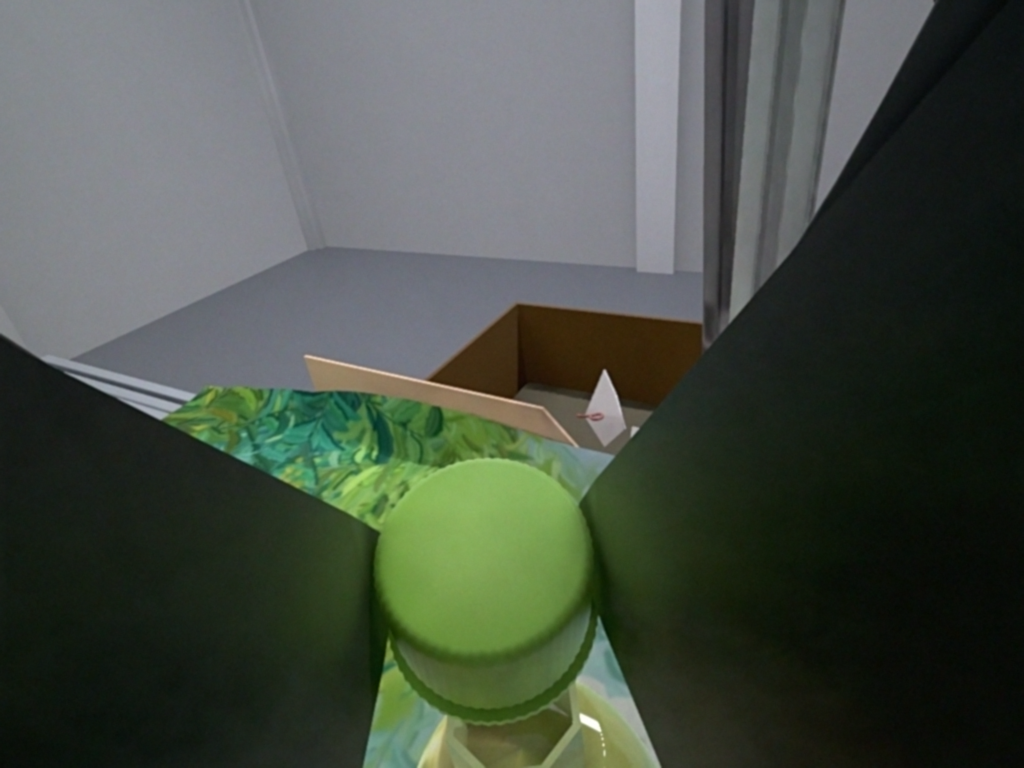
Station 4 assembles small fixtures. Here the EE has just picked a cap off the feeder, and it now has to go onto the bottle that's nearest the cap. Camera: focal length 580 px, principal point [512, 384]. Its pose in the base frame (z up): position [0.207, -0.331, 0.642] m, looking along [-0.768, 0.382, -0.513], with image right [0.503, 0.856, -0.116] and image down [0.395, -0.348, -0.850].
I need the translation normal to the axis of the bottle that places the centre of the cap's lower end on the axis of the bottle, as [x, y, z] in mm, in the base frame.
[-2.6, 0.8, 0.0]
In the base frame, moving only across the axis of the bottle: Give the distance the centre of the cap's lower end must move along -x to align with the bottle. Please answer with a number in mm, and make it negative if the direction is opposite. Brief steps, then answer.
Move right ≈ -0.1 mm, along [0.33, 0.94, 0.00]
Move to the far side ≈ 2.7 mm, along [-0.94, 0.33, 0.00]
x: -0.1 × 0.33 + 2.7 × -0.94 = -2.6 mm
So: 2.6
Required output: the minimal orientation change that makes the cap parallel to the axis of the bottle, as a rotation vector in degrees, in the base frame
[-4, -15, 0]
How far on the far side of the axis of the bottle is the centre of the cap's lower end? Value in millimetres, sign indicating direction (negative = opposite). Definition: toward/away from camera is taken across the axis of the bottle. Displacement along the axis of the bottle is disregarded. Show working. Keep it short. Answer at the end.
Lower end at [493, 606], bottle at [512, 704]
Gap along the axis ≈ 31.8 mm
Pushed straight on, it lands at [516, 718]
Its miss has a component of 14.3 px to the near side
Scale that way ≈ 5.27 px/mm
Offset = 14.3 / 5.27 = 2.7 mm
So: -2.7
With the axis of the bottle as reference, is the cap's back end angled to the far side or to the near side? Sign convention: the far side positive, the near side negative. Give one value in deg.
-16
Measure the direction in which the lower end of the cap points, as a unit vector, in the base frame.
[-0.26, 0.08, -0.96]
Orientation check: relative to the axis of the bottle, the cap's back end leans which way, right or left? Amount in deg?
1 degree right
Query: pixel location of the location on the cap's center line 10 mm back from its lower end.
[488, 577]
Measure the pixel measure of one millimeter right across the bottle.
5.3
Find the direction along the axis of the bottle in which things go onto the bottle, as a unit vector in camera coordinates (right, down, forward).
[0.12, 0.85, 0.51]
